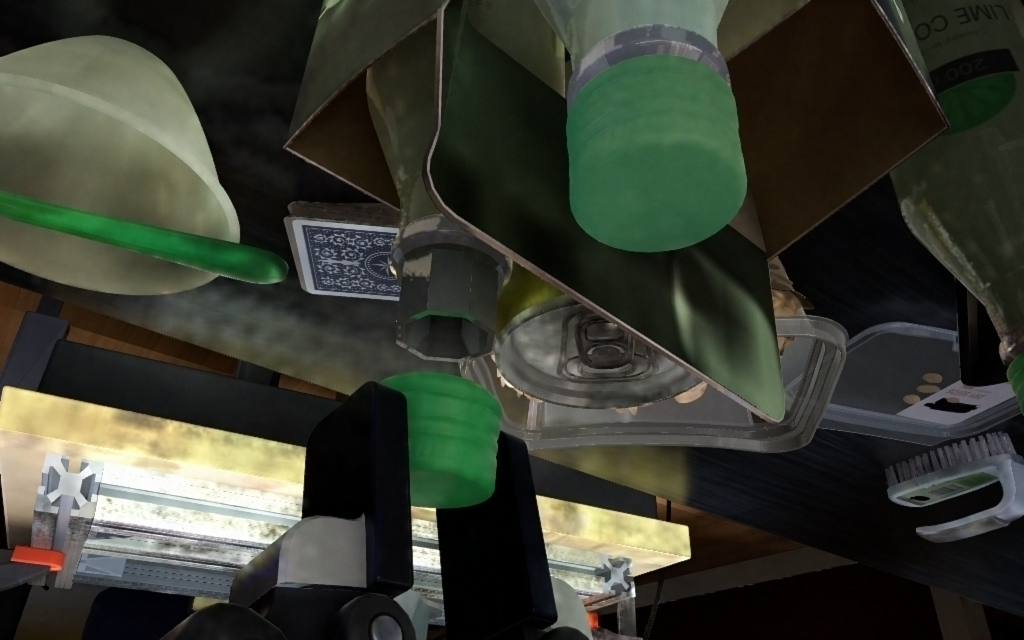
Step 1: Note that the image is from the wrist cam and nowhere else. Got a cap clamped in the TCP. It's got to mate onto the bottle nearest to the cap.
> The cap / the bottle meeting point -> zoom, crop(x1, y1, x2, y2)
crop(280, 280, 560, 560)
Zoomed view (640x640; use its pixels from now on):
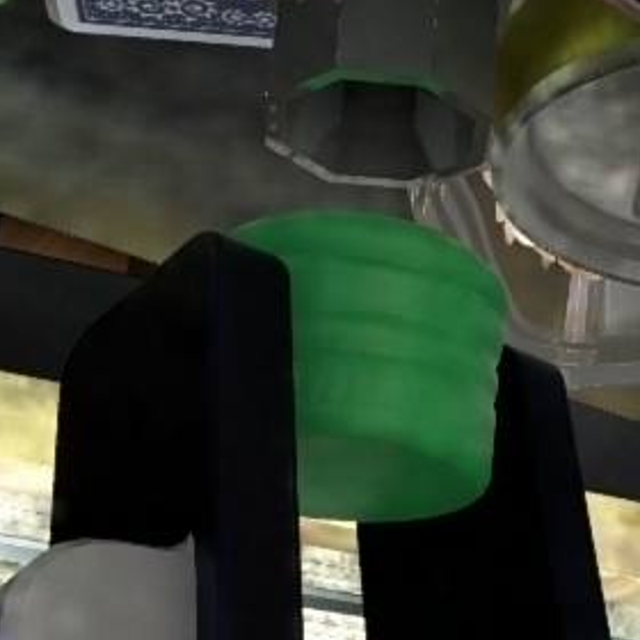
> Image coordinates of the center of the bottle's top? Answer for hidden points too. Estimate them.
(377, 132)
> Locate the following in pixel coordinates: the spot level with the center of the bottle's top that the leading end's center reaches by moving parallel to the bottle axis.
(366, 145)
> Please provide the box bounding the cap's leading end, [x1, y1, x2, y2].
[203, 202, 506, 327]
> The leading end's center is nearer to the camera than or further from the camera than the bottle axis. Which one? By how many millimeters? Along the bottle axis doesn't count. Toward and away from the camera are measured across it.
Further, 2 mm
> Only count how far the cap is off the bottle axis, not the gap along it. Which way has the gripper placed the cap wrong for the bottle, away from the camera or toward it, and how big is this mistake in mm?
Away from the camera, 2 mm.
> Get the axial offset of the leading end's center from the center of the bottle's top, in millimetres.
12 mm
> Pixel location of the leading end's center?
(355, 269)
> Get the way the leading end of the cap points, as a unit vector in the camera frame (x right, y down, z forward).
[0.07, -0.87, 0.50]
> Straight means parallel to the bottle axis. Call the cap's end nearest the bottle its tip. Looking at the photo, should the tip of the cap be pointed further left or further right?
It should be pointed further left.
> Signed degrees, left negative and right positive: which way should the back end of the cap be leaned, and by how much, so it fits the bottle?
+2°
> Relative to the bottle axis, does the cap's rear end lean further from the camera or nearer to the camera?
Further
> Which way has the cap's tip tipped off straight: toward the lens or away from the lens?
Toward the lens, by 2°.
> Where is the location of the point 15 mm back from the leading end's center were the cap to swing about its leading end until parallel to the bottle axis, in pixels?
(340, 440)
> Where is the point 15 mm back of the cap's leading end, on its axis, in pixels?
(333, 442)
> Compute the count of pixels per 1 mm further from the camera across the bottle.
5.8
